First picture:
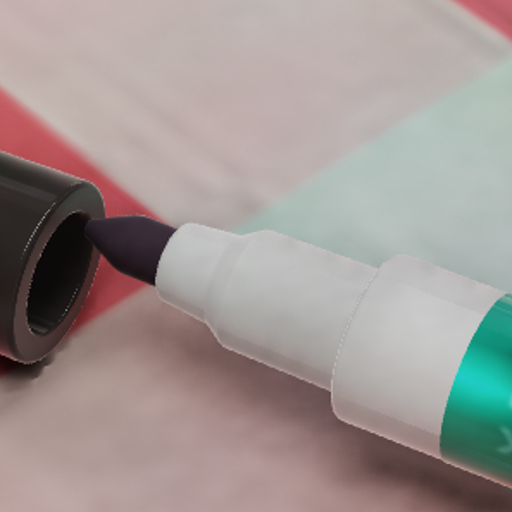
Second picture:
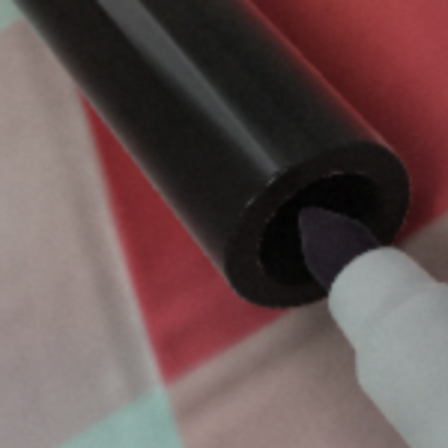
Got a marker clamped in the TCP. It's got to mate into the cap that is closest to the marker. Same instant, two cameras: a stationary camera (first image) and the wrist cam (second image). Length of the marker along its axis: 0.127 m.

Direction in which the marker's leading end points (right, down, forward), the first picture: [-0.91, -0.36, 0.21]
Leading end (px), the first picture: (87, 226)

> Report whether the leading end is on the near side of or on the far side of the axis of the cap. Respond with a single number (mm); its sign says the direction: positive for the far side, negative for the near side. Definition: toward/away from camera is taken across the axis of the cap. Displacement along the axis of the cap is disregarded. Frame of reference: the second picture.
-5

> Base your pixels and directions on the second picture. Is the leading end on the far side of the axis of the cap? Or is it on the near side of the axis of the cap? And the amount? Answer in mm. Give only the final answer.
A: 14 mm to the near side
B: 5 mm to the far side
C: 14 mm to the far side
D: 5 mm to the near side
D
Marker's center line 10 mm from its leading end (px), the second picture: (380, 297)
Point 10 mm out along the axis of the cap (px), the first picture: (164, 314)
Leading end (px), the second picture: (306, 213)
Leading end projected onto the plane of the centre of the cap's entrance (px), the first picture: (67, 219)
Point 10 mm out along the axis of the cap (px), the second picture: (393, 312)
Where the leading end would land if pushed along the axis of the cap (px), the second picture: (293, 197)
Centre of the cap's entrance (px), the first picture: (60, 274)
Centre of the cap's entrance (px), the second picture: (322, 230)
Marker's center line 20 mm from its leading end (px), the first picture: (301, 309)
